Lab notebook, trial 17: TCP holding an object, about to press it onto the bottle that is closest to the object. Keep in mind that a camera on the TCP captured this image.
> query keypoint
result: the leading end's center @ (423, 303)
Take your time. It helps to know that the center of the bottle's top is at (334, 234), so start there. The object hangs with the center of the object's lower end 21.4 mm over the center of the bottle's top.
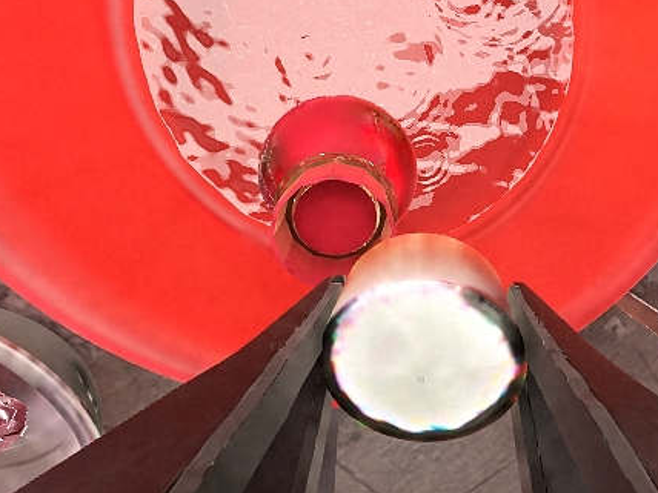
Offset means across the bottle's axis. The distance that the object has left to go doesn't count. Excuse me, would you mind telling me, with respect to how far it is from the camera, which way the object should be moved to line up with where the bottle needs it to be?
Nearer the camera
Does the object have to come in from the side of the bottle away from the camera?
Yes
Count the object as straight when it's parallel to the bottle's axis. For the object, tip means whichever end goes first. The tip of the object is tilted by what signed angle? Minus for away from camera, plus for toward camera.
+2°
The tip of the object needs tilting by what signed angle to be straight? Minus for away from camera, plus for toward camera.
-2°
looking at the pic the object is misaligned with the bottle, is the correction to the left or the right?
to the left
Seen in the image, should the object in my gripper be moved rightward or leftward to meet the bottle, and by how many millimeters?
Leftward, 24.3 mm
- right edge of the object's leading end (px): (504, 302)
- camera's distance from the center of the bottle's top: 11.5 cm
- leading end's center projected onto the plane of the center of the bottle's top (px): (411, 265)
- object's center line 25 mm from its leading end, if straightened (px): (444, 374)
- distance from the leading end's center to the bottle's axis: 28.6 mm
